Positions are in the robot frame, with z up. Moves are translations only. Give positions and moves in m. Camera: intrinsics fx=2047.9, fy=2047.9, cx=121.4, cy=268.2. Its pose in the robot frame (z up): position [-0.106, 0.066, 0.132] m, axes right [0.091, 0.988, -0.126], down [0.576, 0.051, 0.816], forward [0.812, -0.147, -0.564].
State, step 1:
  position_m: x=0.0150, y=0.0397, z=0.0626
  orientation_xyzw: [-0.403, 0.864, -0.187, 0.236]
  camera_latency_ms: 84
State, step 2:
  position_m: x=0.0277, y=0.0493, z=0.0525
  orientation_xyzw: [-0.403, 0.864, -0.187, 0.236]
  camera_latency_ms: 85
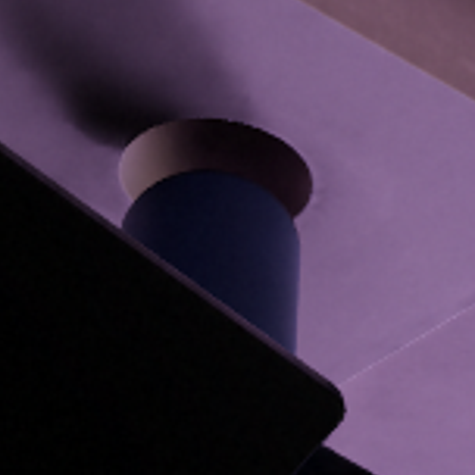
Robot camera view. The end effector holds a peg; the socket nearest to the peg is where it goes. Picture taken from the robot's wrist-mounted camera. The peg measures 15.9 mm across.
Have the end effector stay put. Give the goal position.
x=0.0277, y=0.0493, z=0.0525
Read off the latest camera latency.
85 ms
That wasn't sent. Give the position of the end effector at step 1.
x=0.0150, y=0.0397, z=0.0626
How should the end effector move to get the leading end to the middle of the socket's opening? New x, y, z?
x=0.0295, y=0.0489, z=0.0437
